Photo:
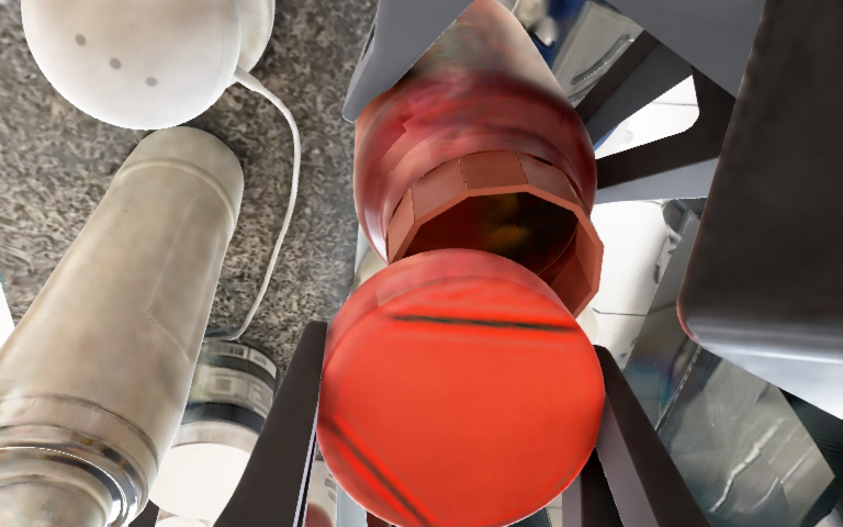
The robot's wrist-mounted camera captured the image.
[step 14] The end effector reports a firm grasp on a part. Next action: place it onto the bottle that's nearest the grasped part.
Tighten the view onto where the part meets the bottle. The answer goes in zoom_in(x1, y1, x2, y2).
zoom_in(140, 27, 640, 527)
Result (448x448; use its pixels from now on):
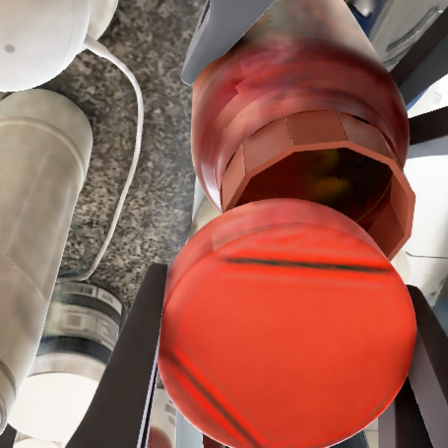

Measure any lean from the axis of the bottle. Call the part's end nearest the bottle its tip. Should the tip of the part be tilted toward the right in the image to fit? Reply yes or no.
yes

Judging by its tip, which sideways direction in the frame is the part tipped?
Left

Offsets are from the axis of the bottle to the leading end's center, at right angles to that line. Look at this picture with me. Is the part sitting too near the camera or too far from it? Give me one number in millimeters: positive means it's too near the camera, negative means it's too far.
-7.7 mm

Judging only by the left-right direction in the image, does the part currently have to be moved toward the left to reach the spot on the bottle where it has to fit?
No

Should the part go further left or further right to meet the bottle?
right

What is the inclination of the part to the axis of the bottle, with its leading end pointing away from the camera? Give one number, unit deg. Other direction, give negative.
17

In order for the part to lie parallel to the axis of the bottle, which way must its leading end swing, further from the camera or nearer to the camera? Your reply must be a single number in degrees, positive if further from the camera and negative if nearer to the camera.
-17
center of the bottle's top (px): [320, 225]
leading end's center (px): [277, 307]
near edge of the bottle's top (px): [306, 143]
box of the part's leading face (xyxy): [162, 196, 391, 404]
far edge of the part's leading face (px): [301, 401]
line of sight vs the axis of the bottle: 40 degrees
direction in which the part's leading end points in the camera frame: [-0.08, -0.32, 0.94]
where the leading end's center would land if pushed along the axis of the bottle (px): [271, 263]
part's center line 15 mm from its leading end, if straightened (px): [286, 367]
